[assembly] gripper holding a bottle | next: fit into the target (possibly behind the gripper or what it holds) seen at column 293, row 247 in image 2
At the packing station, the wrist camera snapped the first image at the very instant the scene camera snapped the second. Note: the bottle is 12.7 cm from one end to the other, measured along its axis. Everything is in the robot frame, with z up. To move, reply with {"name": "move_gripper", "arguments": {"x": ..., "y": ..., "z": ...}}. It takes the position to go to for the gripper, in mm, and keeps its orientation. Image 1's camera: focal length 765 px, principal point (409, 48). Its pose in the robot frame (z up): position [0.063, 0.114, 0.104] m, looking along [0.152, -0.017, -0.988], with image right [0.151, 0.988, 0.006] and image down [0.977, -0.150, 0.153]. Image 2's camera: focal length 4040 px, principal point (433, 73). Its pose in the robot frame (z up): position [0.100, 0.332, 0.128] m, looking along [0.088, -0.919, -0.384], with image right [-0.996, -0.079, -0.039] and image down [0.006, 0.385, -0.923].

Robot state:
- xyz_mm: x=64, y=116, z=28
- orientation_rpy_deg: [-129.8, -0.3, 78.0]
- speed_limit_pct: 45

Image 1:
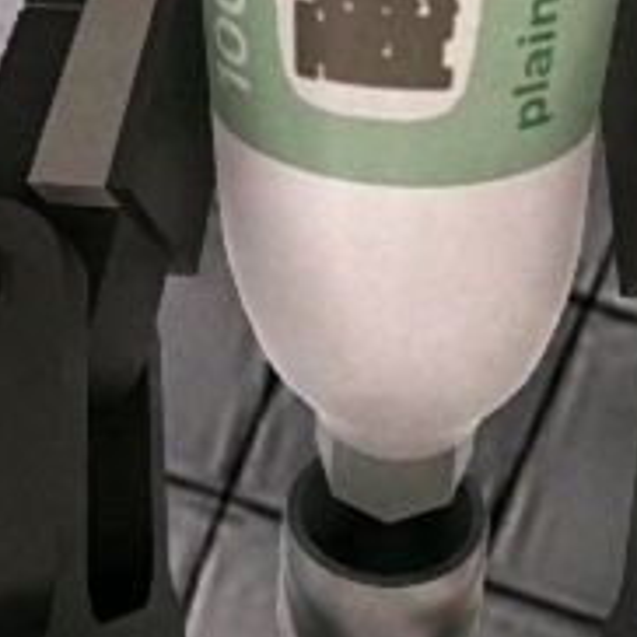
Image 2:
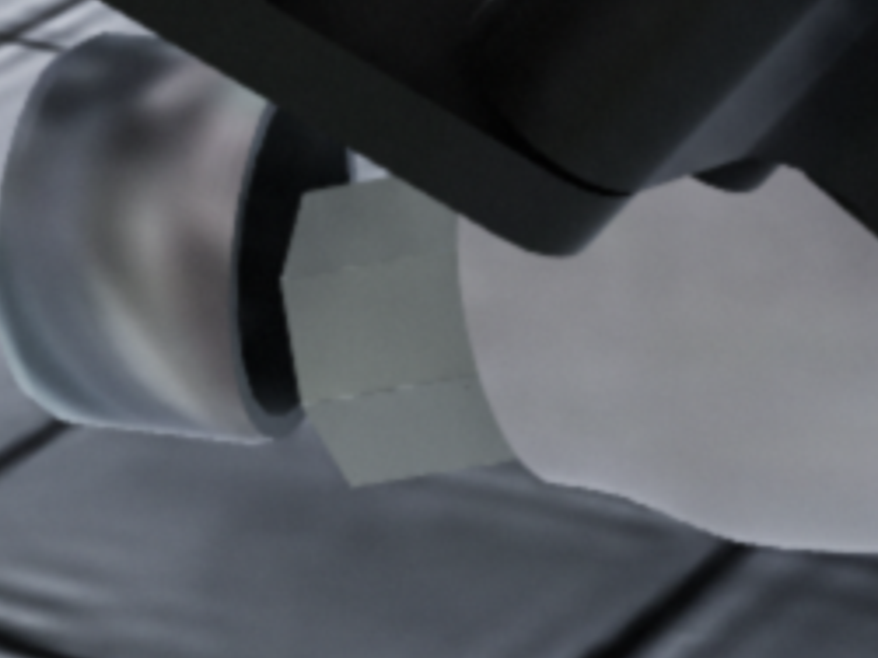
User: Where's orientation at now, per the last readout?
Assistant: [-129.8, -0.3, 78.0]
